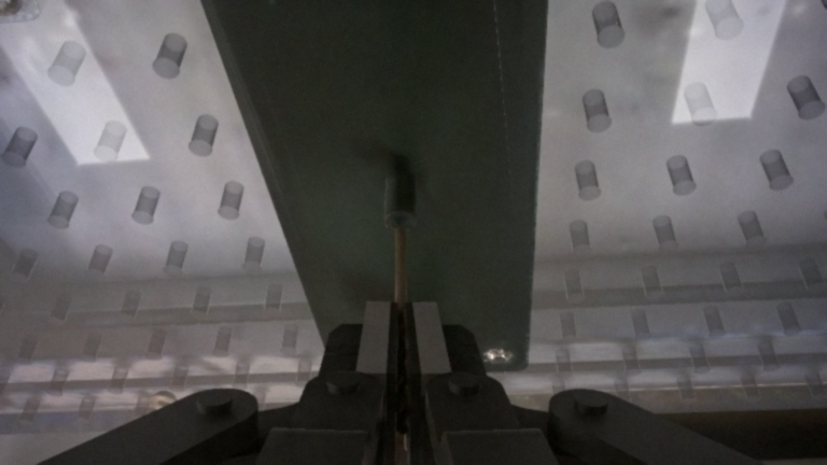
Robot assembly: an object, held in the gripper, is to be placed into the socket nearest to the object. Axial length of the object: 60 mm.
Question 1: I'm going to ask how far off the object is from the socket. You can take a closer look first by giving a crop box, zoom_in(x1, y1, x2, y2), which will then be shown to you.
zoom_in(320, 170, 490, 340)
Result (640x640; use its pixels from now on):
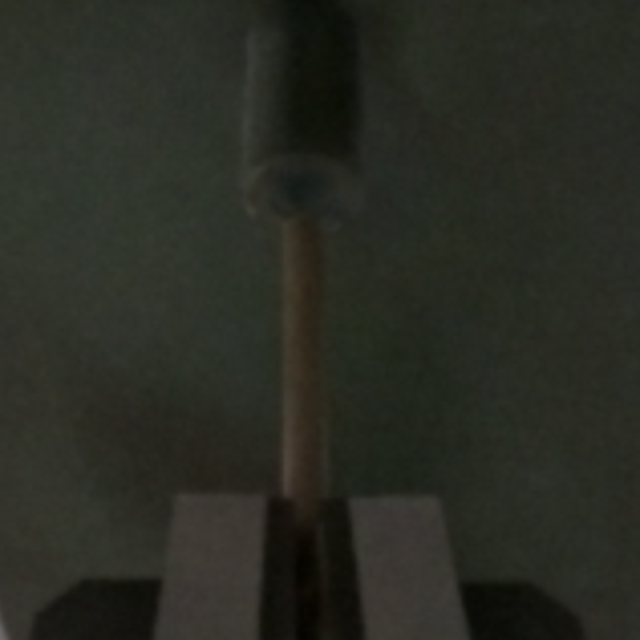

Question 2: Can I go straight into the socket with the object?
No. Swing the object's tail end 13° further from the camera, pivoting on its leading end. Then slide it straight in.

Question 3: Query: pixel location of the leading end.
[303, 227]

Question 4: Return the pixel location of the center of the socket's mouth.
[302, 198]

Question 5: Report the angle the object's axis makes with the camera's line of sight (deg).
37°

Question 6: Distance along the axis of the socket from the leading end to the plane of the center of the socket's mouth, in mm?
2.6 mm

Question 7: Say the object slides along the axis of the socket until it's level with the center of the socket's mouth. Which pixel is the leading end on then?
[304, 196]
